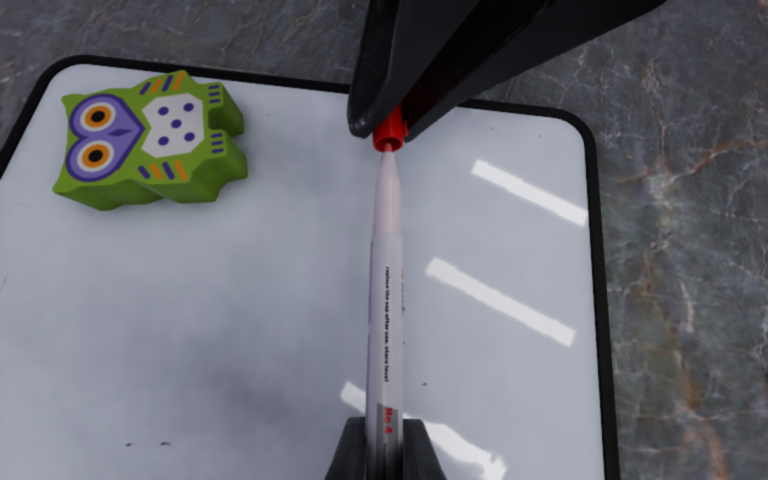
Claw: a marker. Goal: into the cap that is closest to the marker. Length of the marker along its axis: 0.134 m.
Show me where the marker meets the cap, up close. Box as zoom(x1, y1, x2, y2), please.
zoom(340, 100, 460, 220)
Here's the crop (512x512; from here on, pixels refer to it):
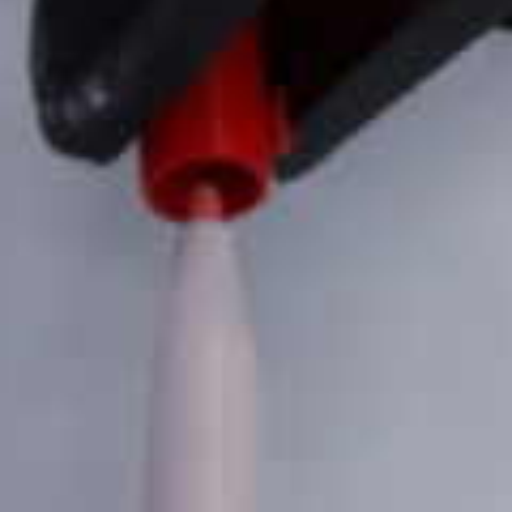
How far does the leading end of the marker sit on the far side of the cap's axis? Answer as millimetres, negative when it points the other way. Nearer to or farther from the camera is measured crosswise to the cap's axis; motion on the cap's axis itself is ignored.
-2.2
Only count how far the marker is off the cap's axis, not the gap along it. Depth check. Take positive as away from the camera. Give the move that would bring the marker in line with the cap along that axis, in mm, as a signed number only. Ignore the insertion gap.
+2.2
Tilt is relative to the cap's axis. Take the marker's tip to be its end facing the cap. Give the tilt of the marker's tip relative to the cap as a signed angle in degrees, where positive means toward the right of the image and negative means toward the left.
+5°
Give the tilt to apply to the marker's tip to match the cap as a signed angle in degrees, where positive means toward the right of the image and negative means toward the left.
-5°
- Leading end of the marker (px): [206, 185]
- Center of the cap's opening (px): [206, 191]
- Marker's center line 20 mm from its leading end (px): [202, 422]
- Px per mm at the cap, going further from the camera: 6.8
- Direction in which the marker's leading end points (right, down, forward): [0.02, -0.97, 0.25]
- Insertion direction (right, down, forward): [-0.06, -0.97, 0.24]
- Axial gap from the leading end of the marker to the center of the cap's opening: 0.9 mm
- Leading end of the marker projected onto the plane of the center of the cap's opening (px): [205, 175]
